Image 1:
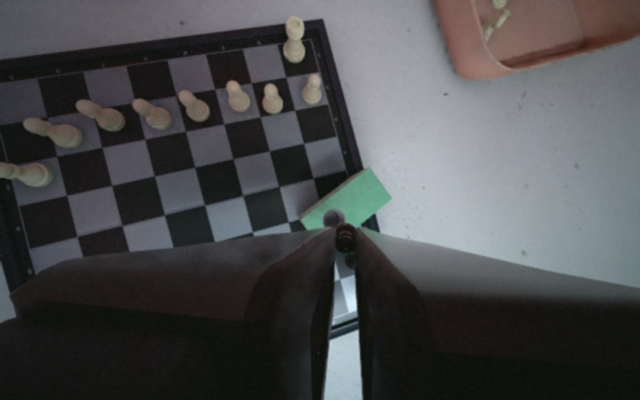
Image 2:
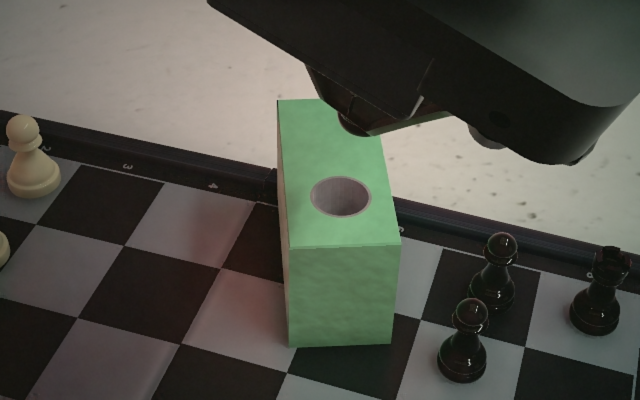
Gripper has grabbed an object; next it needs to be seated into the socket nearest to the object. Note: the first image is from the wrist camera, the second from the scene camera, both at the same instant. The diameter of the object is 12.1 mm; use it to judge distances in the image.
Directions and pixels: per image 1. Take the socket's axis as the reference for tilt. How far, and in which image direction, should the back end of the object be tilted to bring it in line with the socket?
15° to the right
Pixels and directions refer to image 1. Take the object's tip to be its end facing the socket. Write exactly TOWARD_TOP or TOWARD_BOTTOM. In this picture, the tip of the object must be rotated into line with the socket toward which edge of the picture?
TOWARD_BOTTOM
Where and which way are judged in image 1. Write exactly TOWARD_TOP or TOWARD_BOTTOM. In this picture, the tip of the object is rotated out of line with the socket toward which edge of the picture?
TOWARD_TOP
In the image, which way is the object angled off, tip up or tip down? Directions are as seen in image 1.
Tip up
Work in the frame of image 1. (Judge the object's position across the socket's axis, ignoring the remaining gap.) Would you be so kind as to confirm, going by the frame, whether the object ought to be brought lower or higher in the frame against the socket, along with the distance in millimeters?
Higher, 5 mm
